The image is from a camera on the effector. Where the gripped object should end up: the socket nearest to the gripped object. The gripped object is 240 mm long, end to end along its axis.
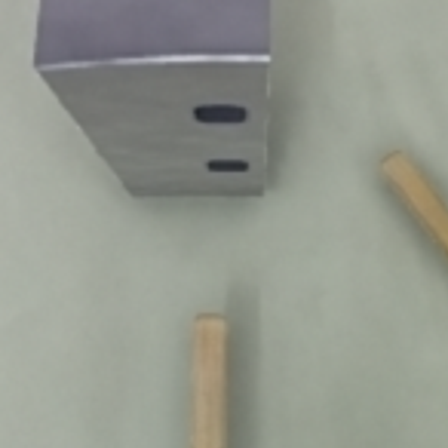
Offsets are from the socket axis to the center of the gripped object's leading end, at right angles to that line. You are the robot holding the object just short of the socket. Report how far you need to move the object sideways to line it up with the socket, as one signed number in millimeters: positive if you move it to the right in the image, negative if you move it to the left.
+3.0 mm
